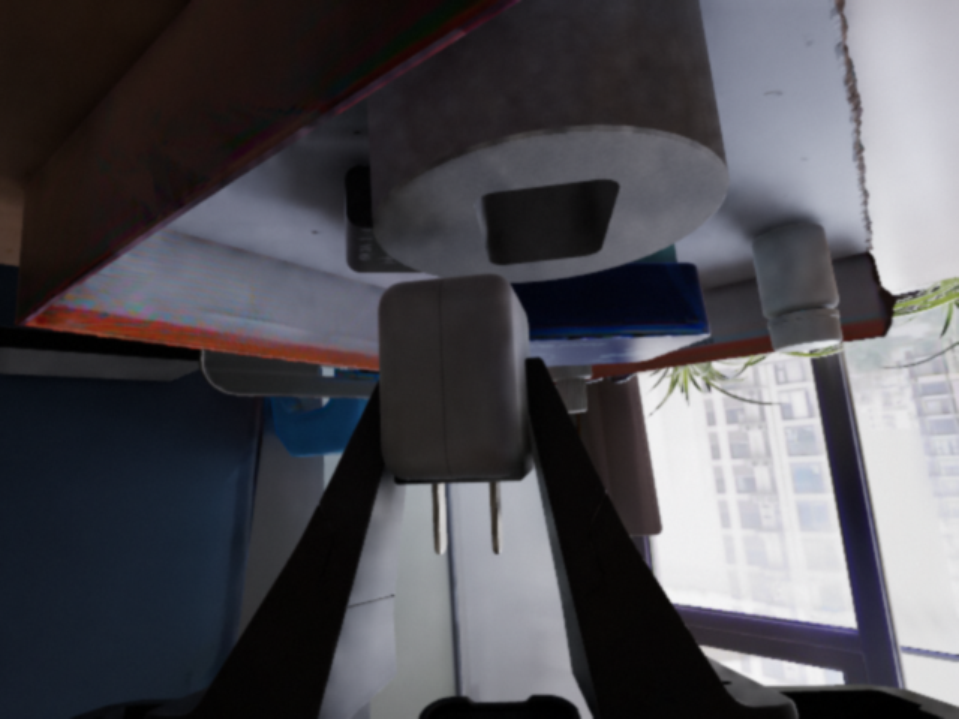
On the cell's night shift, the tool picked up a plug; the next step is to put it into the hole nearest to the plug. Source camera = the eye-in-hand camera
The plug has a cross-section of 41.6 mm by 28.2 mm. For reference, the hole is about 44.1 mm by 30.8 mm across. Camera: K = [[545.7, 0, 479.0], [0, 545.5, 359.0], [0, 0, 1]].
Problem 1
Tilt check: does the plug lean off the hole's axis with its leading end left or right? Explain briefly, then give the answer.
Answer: Leading end at (460, 293)
50 mm back along its center line: (470, 510)
If it were straight, that would be at (476, 511)
The difference has a component of 7.0 px left
At about 4.48 px/mm, that's 7.0 / 4.48 = 1.6 mm
Its rear end leans asin(1.6 / 50) = 2° that way, so its leading end points right
=> right
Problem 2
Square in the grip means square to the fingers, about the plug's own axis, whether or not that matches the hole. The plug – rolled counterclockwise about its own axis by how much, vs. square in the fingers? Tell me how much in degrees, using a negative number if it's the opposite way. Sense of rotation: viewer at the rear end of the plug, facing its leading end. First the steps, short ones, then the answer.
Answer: Across its leading end, its midline runs from (408, 298) to (514, 288)
Square in the fingers, that would run from (406, 296) to (514, 289)
So it's rolled about 7° counterclockwise
=> 7
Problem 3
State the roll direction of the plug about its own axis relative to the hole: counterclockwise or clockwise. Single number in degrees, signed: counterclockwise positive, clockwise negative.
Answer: 5
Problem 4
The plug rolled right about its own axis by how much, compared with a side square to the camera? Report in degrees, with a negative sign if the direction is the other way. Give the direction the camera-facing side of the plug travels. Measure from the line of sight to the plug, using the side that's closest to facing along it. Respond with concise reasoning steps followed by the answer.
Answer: Across its leading end, its midline runs from (408, 298) to (514, 288)
Square to the camera, that would run from (405, 295) to (514, 291)
So it's rolled about 12° left
=> -12
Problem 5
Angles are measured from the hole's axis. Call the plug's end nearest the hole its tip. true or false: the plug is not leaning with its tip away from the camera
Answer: true
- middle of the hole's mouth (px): (545, 229)
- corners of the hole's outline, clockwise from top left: (471, 195), (623, 176), (599, 254), (490, 266)
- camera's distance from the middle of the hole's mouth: 13.7 cm
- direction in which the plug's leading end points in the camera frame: [-0.05, -0.99, 0.12]
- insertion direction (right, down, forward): [-0.08, -0.98, 0.18]
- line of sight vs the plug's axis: 76°
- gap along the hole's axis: 14.8 mm
